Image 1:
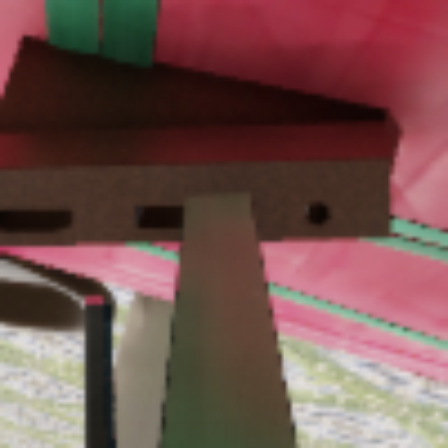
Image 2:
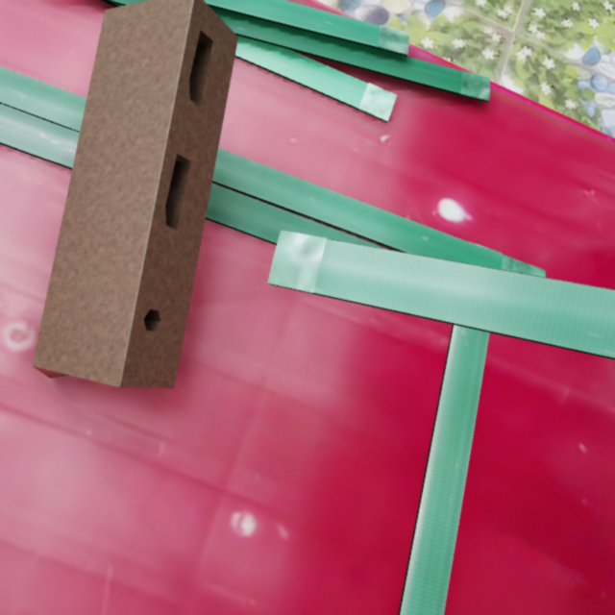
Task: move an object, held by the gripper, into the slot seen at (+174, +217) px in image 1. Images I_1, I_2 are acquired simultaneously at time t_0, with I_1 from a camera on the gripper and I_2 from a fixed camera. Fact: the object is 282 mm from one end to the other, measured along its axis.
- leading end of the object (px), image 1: (217, 197)
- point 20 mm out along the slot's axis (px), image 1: (166, 242)
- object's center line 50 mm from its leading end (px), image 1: (219, 235)
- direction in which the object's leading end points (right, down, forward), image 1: [0.01, -0.09, 1.00]
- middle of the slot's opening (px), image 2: (176, 191)
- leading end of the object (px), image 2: (274, 256)
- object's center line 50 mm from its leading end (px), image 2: (454, 292)
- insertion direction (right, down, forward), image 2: [-0.88, -0.11, 0.46]
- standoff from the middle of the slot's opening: 2.73 cm
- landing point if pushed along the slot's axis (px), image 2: (198, 251)
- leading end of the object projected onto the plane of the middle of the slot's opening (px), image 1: (225, 165)
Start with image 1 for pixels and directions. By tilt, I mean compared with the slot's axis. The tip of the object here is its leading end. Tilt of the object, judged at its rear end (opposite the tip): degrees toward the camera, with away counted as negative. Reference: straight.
9°
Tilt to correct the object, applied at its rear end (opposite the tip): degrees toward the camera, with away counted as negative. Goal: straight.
-9°
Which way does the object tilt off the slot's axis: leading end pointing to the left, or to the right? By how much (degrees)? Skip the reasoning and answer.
left, 2°
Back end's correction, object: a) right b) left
b
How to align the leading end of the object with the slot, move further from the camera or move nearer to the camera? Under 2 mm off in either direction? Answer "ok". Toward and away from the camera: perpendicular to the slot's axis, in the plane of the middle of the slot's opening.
further
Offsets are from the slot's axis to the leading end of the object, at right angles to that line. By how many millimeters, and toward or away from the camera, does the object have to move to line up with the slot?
17.3 mm away from the camera.
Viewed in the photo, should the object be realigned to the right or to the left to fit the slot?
Left
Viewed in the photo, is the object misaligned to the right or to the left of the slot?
Right
